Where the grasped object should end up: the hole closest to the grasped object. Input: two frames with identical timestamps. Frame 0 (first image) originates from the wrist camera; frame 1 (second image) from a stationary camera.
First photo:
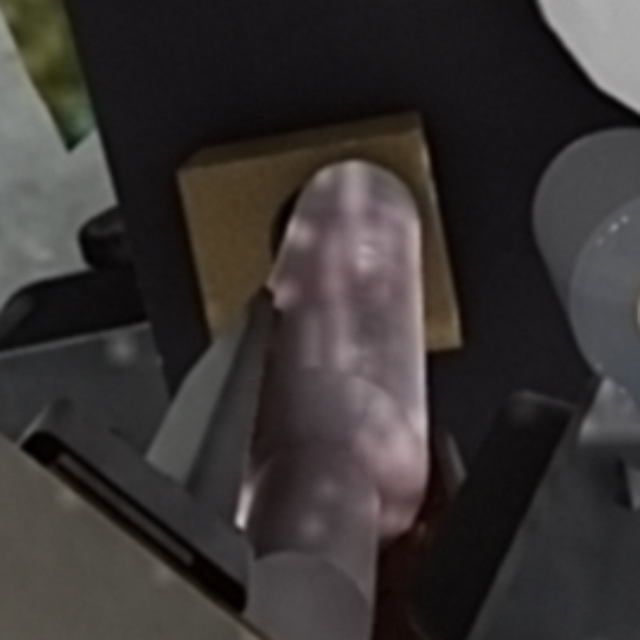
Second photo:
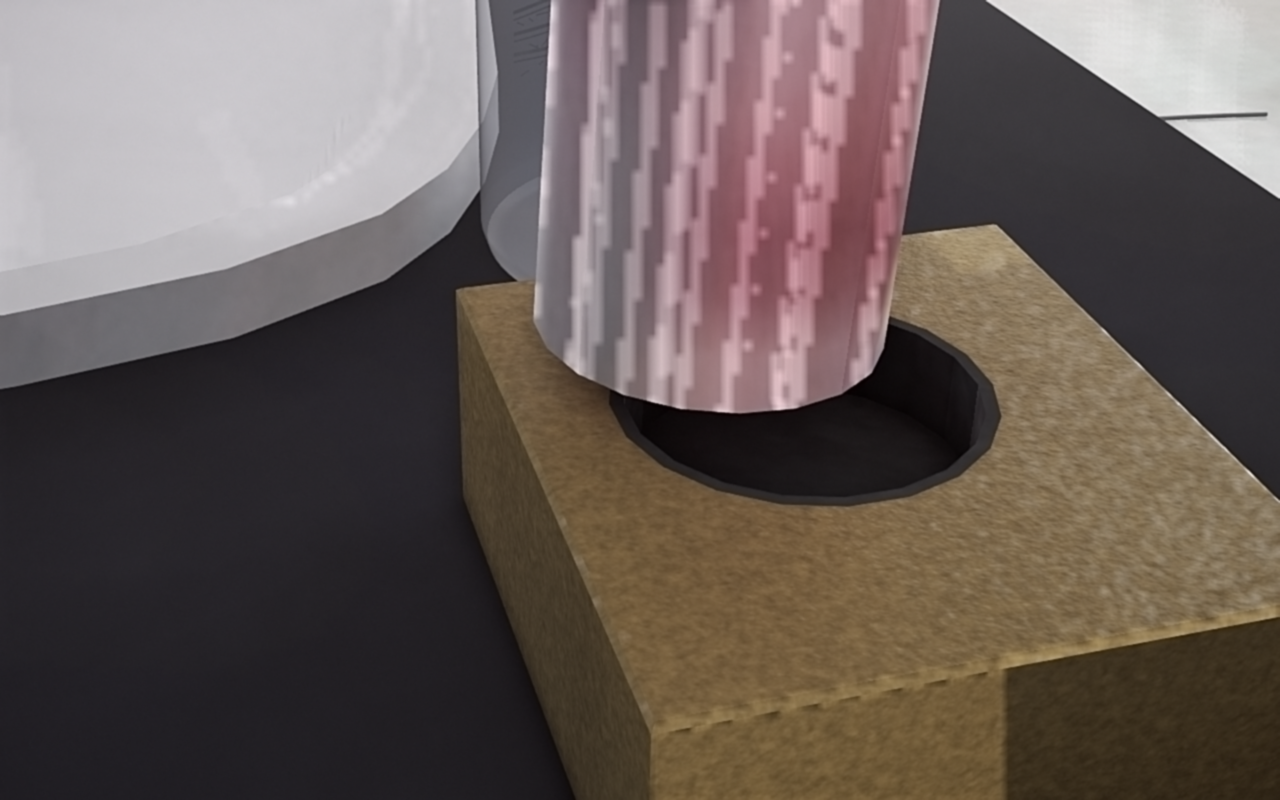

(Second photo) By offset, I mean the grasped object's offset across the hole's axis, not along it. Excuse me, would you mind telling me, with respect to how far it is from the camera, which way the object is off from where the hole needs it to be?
Too far from the camera
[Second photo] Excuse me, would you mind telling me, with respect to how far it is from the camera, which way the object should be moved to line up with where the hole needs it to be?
Nearer the camera
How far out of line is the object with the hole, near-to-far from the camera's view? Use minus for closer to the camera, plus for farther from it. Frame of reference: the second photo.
+5.8 mm
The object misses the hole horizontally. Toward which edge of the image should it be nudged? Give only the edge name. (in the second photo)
right
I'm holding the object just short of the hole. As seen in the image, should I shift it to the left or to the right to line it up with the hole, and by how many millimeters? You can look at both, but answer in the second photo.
To the right, 11.4 mm
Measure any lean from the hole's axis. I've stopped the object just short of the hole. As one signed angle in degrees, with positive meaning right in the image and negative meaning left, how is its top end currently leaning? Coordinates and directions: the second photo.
3°
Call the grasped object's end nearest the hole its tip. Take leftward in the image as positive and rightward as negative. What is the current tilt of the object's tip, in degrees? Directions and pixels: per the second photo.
3°
